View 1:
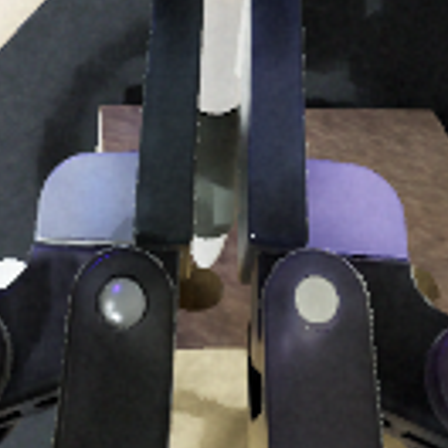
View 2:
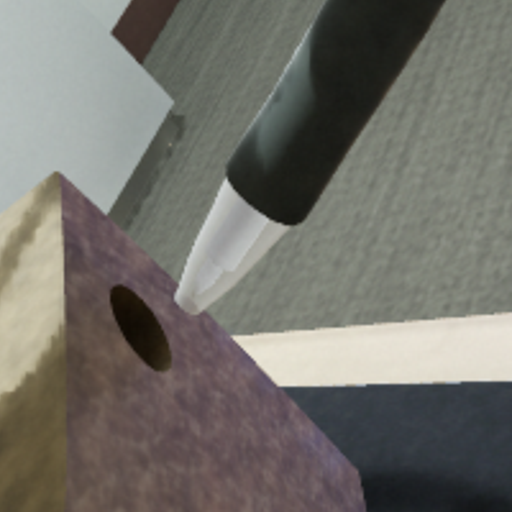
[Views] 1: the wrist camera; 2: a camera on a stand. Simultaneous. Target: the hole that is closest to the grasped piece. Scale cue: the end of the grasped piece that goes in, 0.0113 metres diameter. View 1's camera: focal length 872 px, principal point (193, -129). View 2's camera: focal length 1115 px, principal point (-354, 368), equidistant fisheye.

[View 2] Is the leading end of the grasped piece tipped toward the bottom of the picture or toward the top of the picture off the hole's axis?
Down
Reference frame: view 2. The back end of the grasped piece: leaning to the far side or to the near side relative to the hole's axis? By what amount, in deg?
Near side, 7°
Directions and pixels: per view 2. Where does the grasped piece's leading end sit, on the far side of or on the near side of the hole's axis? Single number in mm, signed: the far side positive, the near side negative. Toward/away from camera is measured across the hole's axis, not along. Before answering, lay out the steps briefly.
View 2: leading end at (187, 304), hole at (141, 328)
View 1: leading end at (204, 259), hole at (193, 286)
Let g be the gap along the axis, d the offset away from view 2's camera, and s the offset downward in view 2
s ≈ 0.7 mm
In view 2 it looks 6.3 mm out along the axis: 0.93 g + 0.38 d = 6.3
In view 1 it looks 1.7 mm across the axis (right is positive): -0.9 d + 0.43 s = 1.7
Solving: g = 7.4 mm, d = -1.6 mm
Answer: -1.6
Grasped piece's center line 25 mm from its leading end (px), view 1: (209, 191)
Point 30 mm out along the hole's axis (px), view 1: (206, 165)
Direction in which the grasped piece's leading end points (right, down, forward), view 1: [-0.03, 0.78, 0.62]
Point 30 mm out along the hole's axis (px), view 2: (333, 196)
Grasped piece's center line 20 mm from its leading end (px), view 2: (275, 176)
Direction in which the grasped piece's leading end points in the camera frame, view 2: [-0.27, 0.69, 0.67]
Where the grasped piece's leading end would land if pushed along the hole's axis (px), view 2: (140, 335)
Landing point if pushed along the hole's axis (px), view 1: (201, 287)
